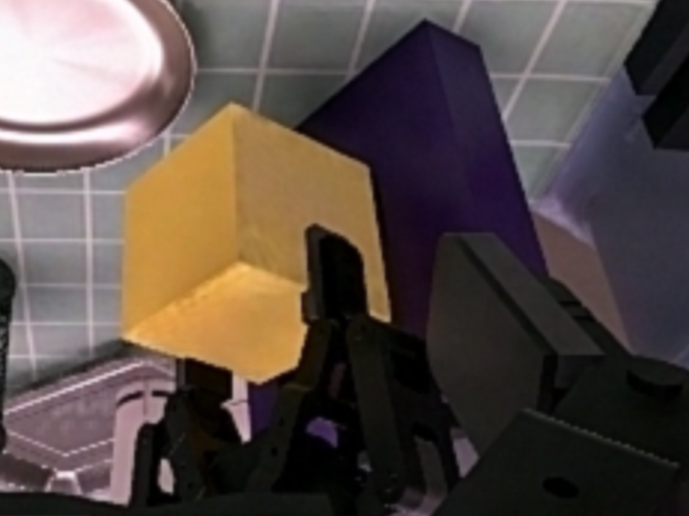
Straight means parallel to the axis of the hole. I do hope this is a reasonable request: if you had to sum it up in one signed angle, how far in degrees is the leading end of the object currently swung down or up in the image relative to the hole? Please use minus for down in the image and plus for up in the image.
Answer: -3°

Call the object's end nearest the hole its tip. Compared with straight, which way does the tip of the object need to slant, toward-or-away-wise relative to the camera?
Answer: Toward the camera

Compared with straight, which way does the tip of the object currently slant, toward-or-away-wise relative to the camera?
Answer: Away from the camera

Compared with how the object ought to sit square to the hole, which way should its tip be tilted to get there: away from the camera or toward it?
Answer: Toward it
